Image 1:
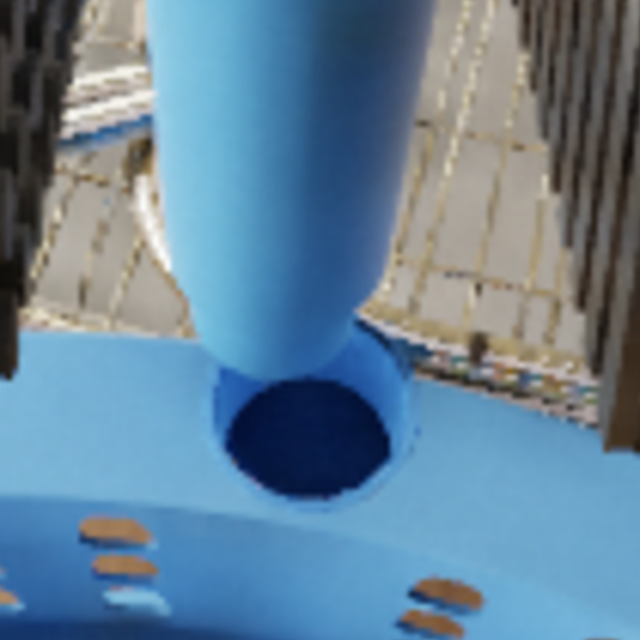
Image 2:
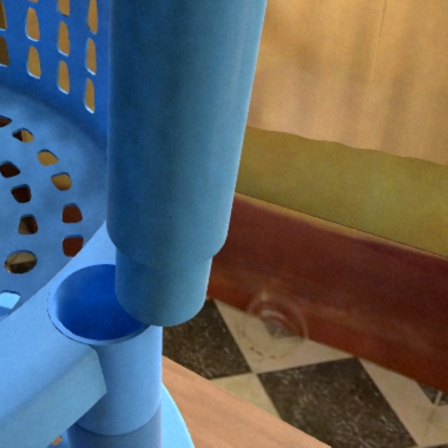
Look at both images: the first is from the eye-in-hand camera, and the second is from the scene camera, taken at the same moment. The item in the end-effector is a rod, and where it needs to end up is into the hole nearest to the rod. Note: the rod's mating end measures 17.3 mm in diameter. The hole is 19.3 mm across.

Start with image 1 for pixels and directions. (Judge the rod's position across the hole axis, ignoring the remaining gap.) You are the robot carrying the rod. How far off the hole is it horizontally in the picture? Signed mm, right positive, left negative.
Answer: -3.7 mm
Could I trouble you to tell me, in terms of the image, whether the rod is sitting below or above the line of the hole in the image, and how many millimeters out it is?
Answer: Above, 10.5 mm
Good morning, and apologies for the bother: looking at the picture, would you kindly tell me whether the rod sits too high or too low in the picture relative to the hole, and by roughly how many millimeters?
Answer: Too high, by 10.5 mm
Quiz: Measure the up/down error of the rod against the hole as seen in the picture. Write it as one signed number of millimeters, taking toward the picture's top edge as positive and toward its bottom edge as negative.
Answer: +10.5 mm
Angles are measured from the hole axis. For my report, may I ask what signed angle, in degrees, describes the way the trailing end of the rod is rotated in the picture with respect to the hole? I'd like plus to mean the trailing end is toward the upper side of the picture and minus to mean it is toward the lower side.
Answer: +5°
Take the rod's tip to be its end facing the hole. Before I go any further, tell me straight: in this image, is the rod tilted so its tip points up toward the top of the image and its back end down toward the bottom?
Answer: No
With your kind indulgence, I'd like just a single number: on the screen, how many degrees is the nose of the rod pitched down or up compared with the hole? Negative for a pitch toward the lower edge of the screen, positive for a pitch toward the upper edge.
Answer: -5°
